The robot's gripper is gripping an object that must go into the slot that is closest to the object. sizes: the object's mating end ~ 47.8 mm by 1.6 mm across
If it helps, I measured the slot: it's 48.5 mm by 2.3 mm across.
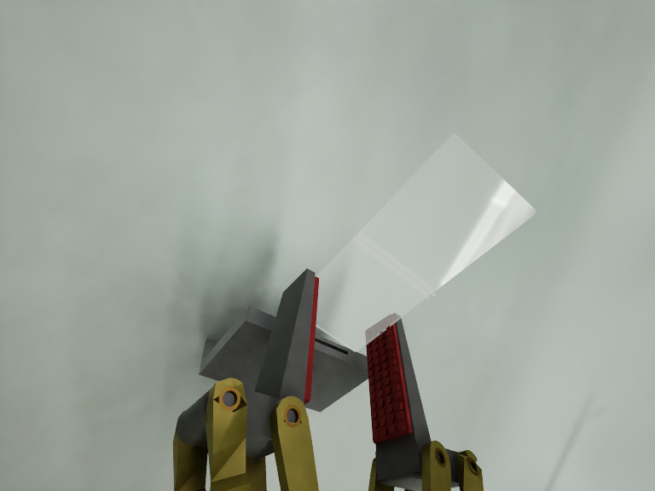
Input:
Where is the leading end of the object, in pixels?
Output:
(322, 329)
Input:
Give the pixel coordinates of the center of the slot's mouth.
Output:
(314, 339)
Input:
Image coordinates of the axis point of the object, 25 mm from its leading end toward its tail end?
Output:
(352, 303)
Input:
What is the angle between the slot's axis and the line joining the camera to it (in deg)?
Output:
49
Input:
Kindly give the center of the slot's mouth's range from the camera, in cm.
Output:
17.0 cm
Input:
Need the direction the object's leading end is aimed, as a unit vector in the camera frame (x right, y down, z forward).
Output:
[-0.61, 0.66, 0.44]
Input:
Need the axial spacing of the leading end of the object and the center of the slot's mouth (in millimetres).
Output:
7
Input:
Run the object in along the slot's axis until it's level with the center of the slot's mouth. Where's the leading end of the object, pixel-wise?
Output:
(314, 337)
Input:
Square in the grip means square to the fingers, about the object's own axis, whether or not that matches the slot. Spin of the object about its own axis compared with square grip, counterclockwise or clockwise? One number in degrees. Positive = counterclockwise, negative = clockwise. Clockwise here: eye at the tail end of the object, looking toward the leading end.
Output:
-12
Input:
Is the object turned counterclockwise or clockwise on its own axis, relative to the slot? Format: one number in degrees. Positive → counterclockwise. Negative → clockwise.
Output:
-12
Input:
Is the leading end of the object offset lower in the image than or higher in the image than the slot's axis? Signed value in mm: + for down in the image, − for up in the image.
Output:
-1
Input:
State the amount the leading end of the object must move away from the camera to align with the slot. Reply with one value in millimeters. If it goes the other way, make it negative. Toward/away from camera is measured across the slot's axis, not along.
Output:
-2
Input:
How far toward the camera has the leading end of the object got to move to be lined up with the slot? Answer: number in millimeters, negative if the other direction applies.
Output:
+2
